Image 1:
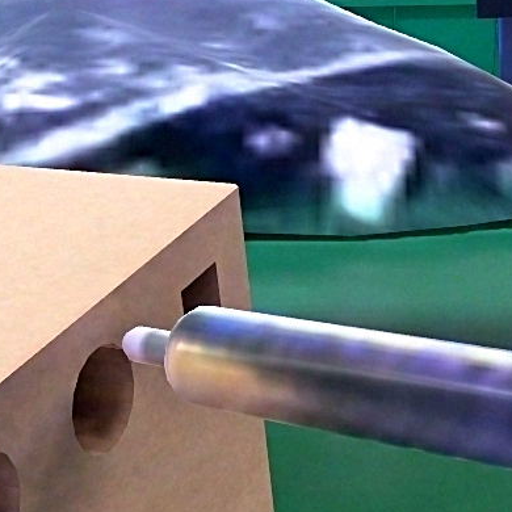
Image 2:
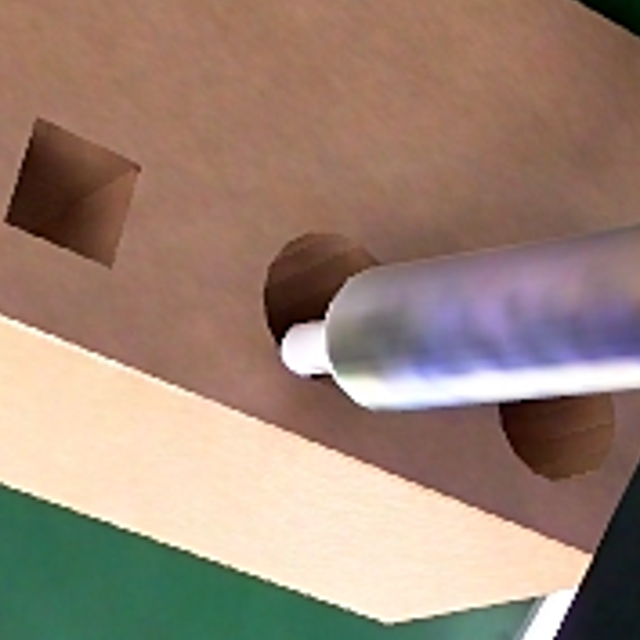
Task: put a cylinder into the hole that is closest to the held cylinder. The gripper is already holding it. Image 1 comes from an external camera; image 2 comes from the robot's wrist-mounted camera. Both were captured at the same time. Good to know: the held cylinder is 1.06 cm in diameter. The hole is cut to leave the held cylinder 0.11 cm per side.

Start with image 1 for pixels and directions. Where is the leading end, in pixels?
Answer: (129, 342)
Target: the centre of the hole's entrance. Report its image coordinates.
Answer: (104, 399)
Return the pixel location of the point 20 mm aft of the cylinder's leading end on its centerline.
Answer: (273, 368)
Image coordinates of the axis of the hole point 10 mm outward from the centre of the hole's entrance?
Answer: (180, 413)
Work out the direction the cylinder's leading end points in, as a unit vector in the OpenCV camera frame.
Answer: [-0.76, -0.19, 0.62]
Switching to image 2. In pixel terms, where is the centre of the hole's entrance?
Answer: (332, 308)
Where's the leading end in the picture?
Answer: (293, 350)
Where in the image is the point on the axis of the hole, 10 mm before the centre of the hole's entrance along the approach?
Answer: (403, 279)
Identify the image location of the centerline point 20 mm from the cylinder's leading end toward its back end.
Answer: (472, 328)
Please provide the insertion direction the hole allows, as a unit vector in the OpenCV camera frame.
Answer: [-0.59, 0.24, 0.77]
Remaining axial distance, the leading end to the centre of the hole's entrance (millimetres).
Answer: 2 mm
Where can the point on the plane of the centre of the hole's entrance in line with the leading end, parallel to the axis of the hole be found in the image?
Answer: (279, 356)
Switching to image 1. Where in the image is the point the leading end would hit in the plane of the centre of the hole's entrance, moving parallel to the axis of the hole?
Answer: (113, 340)
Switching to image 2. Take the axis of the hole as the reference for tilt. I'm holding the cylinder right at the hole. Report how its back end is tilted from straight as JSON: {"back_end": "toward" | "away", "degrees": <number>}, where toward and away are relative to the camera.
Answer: {"back_end": "away", "degrees": 4}
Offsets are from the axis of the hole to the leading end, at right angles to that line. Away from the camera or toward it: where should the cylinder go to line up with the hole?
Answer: Away from it
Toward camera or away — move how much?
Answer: 7 mm away from the camera.
